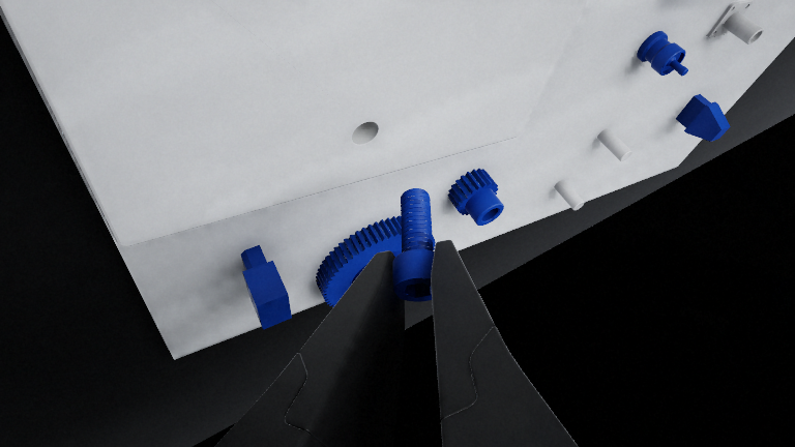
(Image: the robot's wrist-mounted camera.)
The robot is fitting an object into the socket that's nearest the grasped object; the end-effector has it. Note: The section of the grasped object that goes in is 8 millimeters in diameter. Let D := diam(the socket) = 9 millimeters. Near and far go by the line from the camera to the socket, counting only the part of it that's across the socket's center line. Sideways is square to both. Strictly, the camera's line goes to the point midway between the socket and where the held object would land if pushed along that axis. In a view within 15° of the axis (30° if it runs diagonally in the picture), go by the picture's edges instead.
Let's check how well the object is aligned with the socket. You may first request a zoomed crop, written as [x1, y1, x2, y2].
[240, 50, 560, 370]
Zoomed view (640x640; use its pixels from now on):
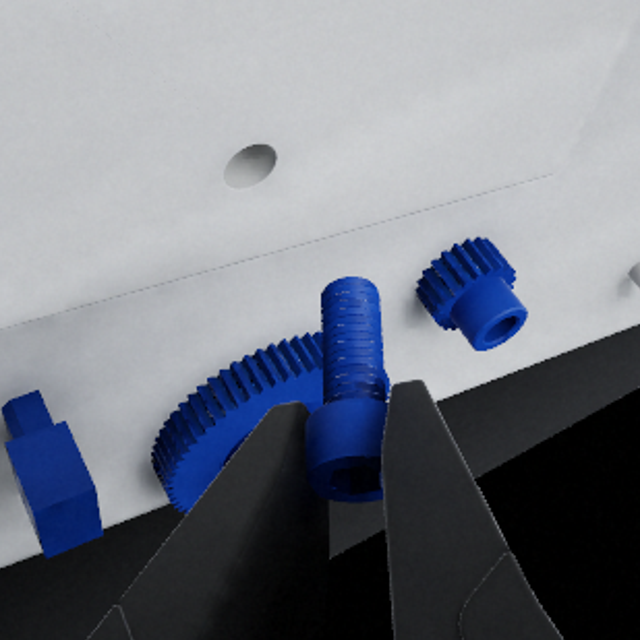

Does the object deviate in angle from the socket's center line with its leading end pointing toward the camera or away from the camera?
away

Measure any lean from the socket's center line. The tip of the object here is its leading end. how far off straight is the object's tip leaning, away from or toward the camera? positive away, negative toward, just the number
+13°

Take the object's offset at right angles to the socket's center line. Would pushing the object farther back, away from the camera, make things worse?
No

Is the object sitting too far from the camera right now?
No

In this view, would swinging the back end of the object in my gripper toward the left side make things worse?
Yes

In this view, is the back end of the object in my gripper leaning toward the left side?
Yes
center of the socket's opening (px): (250, 167)
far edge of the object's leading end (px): (358, 312)
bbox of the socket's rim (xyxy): [224, 144, 276, 189]
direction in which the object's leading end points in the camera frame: [-0.01, -0.82, 0.58]

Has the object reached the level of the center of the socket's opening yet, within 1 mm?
no
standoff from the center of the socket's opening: 31.6 mm
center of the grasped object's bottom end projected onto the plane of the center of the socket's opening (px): (248, 145)
